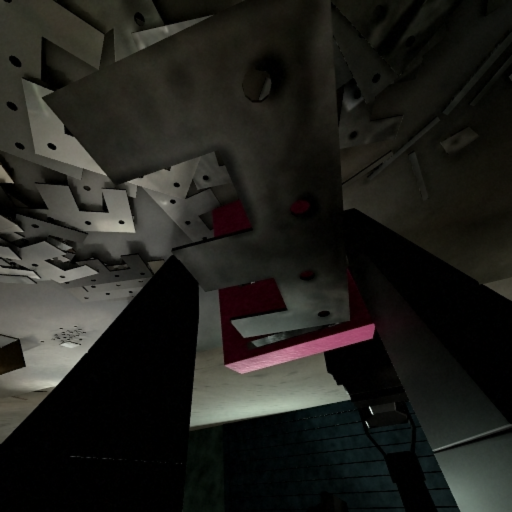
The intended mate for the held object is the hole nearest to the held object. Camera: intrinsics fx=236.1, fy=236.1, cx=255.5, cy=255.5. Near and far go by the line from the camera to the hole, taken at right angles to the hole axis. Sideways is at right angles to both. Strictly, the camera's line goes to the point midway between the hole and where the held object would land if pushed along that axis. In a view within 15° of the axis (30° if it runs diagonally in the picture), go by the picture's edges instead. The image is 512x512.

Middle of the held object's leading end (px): [294, 328]
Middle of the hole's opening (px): [293, 333]
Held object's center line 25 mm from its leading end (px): [281, 299]
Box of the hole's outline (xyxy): [250, 316, 340, 349]
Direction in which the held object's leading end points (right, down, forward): [0.31, 0.65, 0.70]
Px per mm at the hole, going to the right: 1.8
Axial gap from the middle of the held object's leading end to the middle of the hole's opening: 27 mm
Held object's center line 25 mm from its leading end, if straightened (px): [281, 306]
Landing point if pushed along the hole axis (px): [303, 344]

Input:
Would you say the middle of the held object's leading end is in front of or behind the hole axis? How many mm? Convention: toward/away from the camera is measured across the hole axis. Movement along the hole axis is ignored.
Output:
In front, 8 mm

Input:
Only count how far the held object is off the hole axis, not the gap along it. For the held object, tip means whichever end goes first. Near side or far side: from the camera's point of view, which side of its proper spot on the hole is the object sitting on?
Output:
Near side

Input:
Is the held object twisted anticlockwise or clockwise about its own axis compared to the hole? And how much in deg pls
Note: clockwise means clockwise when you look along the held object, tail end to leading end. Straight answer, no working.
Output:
Clockwise, 7°

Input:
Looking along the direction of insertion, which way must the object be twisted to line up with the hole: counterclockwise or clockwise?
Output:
counterclockwise

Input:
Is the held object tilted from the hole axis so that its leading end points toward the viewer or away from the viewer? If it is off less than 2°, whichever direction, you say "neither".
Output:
Toward

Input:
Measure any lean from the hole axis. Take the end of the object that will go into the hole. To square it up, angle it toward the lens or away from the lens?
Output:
Away from the lens
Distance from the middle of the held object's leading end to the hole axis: 8 mm
